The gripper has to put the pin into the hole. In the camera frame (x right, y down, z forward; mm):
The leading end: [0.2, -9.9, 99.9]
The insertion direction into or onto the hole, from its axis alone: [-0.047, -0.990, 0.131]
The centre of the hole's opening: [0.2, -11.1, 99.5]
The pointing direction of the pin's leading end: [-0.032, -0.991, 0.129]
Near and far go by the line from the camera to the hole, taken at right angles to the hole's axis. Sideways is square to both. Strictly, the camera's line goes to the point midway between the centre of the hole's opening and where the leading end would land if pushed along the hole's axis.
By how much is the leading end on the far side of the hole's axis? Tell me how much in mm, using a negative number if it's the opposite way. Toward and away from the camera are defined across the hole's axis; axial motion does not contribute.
1
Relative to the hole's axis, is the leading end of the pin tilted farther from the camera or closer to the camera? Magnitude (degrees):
0°
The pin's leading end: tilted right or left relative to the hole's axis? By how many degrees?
Right, 1°
